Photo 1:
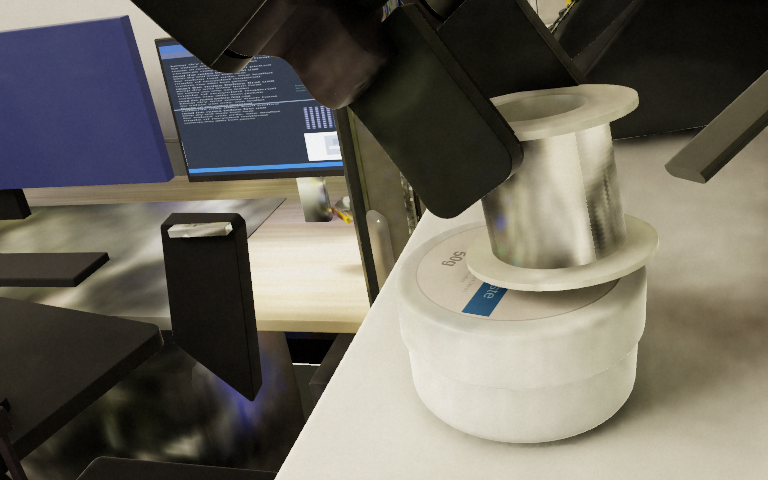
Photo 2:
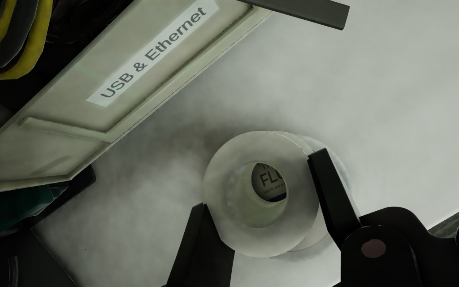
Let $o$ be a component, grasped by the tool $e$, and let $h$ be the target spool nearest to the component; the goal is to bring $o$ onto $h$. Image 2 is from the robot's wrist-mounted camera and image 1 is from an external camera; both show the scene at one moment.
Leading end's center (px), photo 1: (559, 249)
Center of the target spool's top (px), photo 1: (516, 264)
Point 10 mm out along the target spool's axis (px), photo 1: (512, 225)
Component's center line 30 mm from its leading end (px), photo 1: (540, 118)
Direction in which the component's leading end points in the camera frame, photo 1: [0.20, 0.93, 0.32]
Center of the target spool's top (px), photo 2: (286, 196)
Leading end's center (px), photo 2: (272, 178)
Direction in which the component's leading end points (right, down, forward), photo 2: [0.35, -0.02, 0.94]
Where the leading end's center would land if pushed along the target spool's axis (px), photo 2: (274, 178)
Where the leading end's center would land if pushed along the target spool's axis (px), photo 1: (560, 265)

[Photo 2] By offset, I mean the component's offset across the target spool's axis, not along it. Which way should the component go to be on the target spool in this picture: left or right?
right

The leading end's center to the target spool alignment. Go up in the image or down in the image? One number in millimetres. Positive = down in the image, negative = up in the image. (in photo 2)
+8.3

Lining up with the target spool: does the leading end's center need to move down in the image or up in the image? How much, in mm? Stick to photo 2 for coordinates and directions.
Down, 8.3 mm

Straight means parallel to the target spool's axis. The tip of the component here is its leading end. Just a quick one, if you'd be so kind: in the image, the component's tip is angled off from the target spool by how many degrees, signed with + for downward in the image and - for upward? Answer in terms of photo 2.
-7°

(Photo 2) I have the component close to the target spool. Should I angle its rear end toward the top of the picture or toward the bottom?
Top

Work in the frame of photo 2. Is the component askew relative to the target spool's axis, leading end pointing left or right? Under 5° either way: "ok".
ok
